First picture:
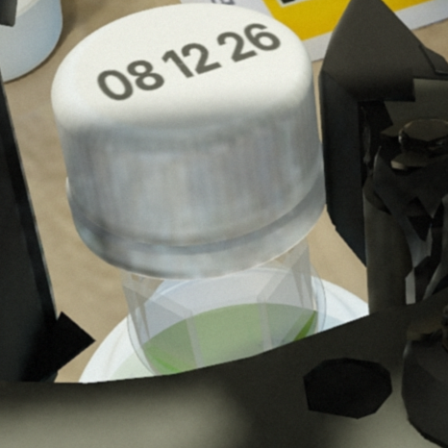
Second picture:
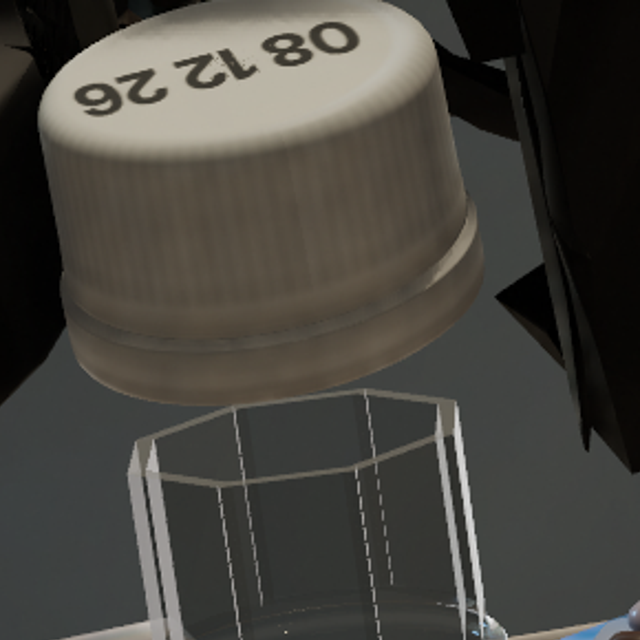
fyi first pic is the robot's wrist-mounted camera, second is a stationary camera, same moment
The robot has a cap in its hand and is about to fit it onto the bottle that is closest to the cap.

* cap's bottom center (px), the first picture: (202, 201)
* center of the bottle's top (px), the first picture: (209, 233)
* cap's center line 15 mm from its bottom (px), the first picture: (187, 105)
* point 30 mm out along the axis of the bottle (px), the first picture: (180, 76)
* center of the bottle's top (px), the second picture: (292, 436)
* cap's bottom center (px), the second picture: (279, 316)
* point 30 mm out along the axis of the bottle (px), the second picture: (237, 53)
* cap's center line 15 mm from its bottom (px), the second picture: (245, 137)
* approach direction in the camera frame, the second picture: [0.13, 0.96, 0.25]
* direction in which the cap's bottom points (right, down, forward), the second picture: [0.16, 0.89, 0.44]
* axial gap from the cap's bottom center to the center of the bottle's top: 9.1 mm
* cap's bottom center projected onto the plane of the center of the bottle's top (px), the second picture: (296, 431)
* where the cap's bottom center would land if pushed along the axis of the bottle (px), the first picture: (210, 243)
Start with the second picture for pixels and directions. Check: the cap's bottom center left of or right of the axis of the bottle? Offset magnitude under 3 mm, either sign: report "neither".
neither
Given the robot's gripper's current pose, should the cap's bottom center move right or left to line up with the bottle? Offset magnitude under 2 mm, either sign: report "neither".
neither
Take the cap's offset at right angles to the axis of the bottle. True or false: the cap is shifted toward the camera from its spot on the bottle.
False
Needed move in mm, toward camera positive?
1.6 mm
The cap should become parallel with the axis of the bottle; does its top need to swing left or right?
right
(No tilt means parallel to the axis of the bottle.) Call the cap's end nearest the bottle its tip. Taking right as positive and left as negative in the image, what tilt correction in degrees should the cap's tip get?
-2°
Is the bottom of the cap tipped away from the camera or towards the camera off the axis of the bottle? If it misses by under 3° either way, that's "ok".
away
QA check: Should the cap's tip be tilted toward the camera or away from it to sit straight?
The tip should be tilted 11° toward the camera.
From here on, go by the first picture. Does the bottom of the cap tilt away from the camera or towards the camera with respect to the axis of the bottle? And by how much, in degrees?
11° towards
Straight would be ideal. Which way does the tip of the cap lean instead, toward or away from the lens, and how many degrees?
Toward the lens, 11°
